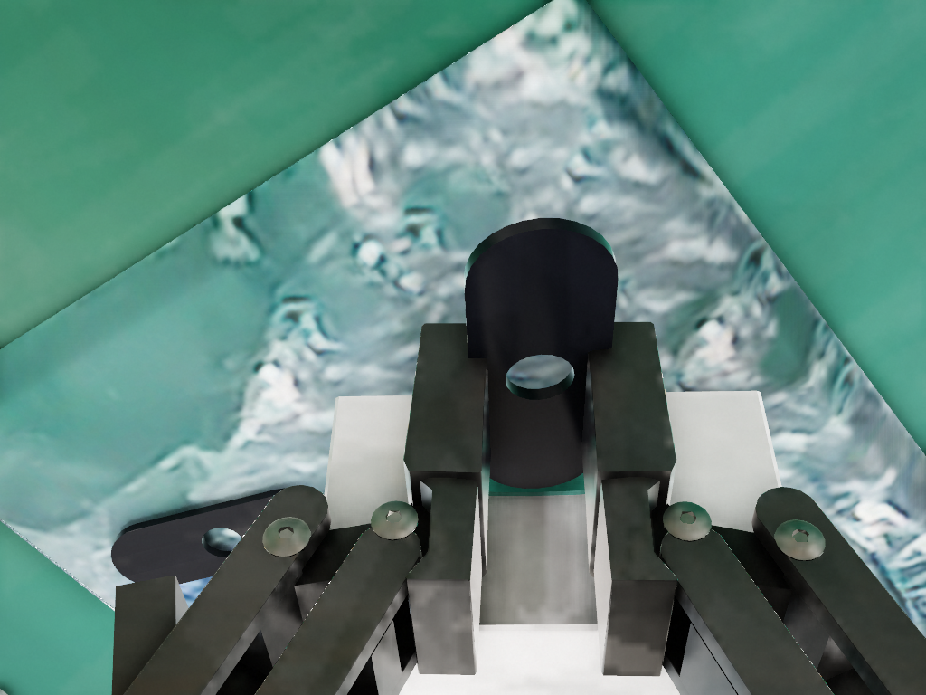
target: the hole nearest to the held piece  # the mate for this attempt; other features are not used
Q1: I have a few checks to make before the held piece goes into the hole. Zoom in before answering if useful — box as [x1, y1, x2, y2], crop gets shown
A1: [220, 185, 730, 695]
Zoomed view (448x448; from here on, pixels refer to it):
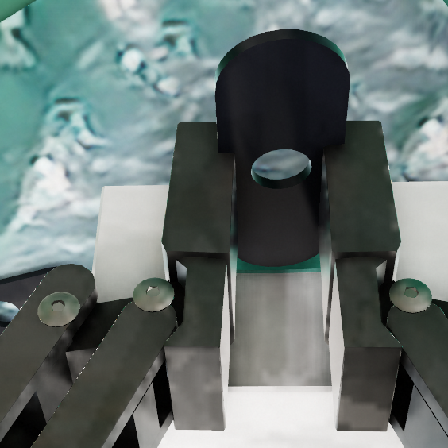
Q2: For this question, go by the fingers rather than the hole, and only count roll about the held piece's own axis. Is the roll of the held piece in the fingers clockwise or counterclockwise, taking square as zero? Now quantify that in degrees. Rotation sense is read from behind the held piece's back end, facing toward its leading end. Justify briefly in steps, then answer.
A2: Across its leading end, its midline runs from (246, 264) to (310, 259)
Square in the fingers, that would run from (246, 261) to (310, 262)
So it's rolled about 6° counterclockwise
Final answer: counterclockwise, 6 degrees
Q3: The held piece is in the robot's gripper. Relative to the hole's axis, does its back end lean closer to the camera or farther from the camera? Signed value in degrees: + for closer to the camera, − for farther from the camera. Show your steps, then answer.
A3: If it were straight, the held piece would be seen about 35° from end-on
It's seen about 35° from end-on
Its back end leans 35 - 35 = 0°
Final answer: 0
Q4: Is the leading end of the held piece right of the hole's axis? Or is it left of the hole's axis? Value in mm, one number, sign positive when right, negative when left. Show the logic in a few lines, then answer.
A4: Leading end at (278, 261), hole at (273, 255)
Gap along the axis ≈ 1.0 mm
Pushed straight in, it lands at (278, 266)
Its miss has a component of 5.6 px right
Scale that way ≈ 7.02 px/mm
Offset = 5.6 / 7.02 = 0.8 mm
Final answer: 0.8
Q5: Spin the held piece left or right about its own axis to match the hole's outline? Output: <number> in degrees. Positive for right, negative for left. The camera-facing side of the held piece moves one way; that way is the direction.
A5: -4
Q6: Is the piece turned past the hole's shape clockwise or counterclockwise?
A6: counterclockwise
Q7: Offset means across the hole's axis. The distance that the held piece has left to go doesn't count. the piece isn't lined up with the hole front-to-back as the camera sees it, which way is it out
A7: forward, toward the camera
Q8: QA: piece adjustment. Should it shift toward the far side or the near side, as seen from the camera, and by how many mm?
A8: Far side, 1.9 mm
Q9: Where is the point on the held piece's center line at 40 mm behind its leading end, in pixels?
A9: (282, 51)
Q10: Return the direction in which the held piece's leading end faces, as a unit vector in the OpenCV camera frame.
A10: [0.04, 0.67, 0.74]
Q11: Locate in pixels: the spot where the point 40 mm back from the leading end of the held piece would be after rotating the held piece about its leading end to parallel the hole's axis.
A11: (283, 50)
